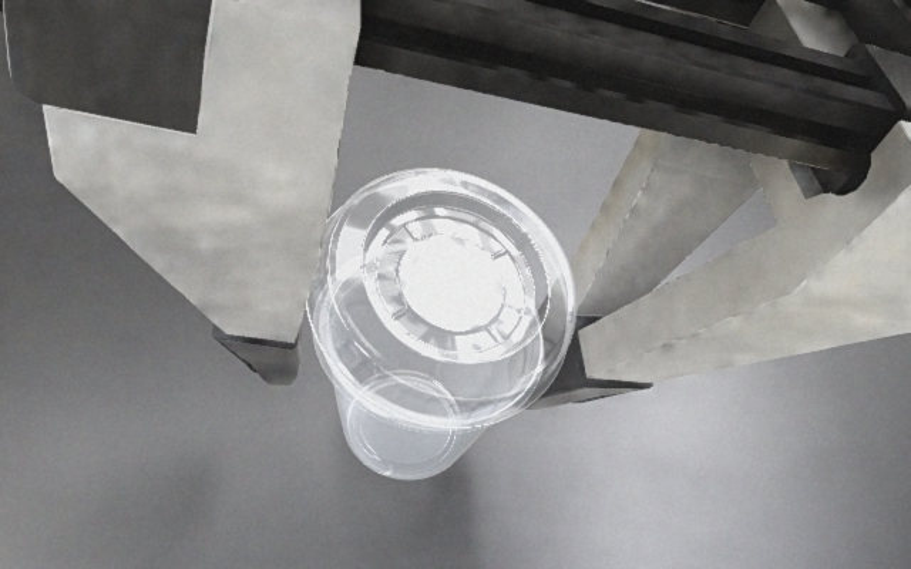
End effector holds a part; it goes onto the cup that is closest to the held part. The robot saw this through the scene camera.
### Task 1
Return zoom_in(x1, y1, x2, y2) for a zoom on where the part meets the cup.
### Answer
zoom_in(250, 90, 660, 500)
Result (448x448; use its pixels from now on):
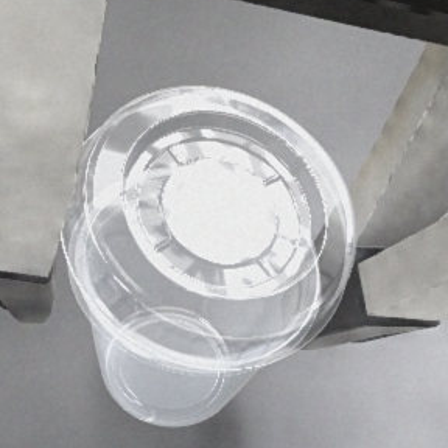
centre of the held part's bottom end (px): (211, 224)
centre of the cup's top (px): (199, 257)
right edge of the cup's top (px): (325, 293)
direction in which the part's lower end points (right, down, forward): [-0.31, 0.48, 0.82]
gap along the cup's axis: 12 mm
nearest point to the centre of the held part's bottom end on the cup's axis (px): (212, 212)
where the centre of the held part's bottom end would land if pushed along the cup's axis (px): (198, 269)

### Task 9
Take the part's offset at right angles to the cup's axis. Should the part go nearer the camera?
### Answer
No

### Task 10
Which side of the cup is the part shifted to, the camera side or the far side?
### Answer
The camera side, 3 mm.

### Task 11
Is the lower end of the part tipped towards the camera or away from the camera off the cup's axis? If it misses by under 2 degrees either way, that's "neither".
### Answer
away
